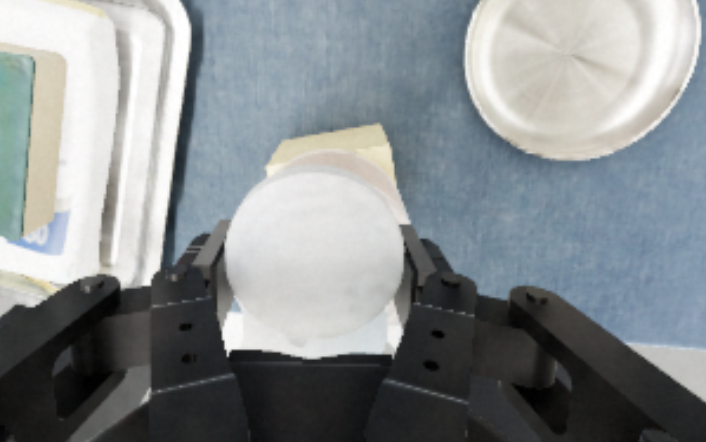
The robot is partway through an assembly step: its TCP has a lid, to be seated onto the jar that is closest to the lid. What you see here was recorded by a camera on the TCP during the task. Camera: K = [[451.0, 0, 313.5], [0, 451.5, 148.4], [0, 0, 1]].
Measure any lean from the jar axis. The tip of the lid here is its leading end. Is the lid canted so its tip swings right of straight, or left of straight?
Left

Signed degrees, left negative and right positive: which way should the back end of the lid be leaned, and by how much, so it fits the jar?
-3°

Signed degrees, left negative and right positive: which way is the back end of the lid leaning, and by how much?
+3°

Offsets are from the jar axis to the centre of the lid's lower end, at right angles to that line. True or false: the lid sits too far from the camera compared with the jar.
False

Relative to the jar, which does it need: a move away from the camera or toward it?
away
